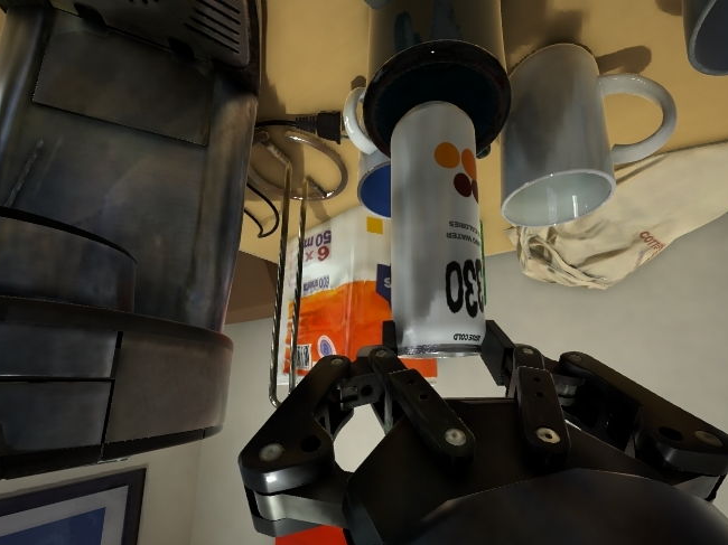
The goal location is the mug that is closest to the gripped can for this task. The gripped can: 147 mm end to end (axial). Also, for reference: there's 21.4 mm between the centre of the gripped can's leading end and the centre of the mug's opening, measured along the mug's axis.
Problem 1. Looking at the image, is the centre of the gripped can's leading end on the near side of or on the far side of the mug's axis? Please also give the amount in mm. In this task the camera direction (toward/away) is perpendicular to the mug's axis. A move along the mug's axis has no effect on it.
near side, 15 mm
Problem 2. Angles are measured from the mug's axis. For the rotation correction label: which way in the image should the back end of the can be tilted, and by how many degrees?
Left, 1.8°
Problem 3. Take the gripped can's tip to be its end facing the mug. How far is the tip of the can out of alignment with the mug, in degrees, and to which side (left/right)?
1.8 degrees, left
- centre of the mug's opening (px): [434, 121]
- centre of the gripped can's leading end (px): [431, 131]
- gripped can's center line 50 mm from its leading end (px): [435, 200]
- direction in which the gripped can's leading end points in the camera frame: [-0.03, -0.98, 0.18]
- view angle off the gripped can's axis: 47.4°
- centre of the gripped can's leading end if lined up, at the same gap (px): [434, 148]
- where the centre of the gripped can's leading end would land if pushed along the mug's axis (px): [431, 103]
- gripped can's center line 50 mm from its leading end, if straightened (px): [432, 200]
